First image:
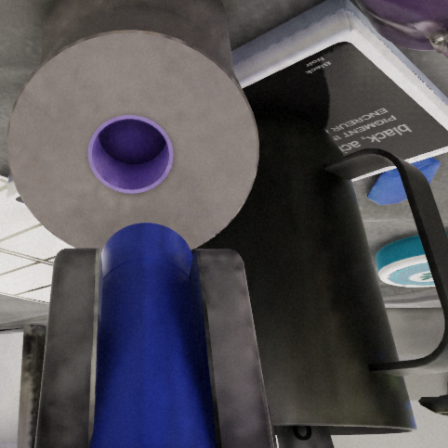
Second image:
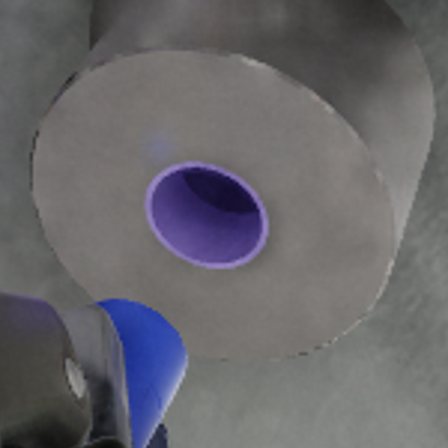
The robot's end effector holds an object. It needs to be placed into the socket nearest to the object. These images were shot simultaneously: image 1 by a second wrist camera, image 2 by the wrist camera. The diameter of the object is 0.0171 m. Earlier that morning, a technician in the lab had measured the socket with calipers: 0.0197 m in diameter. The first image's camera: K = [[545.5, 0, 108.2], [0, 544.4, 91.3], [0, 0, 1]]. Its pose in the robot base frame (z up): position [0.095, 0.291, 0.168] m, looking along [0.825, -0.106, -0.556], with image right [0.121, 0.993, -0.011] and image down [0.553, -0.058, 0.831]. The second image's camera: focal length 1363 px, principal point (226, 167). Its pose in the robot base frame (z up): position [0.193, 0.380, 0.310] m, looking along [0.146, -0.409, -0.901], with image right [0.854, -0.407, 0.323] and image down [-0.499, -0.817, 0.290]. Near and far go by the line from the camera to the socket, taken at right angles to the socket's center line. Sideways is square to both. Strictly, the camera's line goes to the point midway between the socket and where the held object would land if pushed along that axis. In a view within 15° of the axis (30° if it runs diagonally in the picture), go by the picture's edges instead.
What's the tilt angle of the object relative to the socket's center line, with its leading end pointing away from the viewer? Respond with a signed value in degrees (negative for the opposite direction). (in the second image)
1
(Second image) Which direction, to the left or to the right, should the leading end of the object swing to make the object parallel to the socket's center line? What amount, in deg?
left, 1°
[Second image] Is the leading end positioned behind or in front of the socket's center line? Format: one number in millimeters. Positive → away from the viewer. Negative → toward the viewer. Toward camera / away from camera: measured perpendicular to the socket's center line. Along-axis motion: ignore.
-5.9
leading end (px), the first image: (146, 262)
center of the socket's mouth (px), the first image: (130, 155)
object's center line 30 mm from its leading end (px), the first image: (149, 397)
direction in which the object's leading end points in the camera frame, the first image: [0.06, -0.30, 0.95]
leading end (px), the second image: (131, 346)
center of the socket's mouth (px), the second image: (205, 216)
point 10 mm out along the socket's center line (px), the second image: (187, 251)
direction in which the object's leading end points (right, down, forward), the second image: [0.29, -0.51, 0.81]
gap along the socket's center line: 40.4 mm
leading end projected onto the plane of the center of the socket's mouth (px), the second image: (213, 189)
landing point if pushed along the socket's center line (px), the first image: (149, 167)
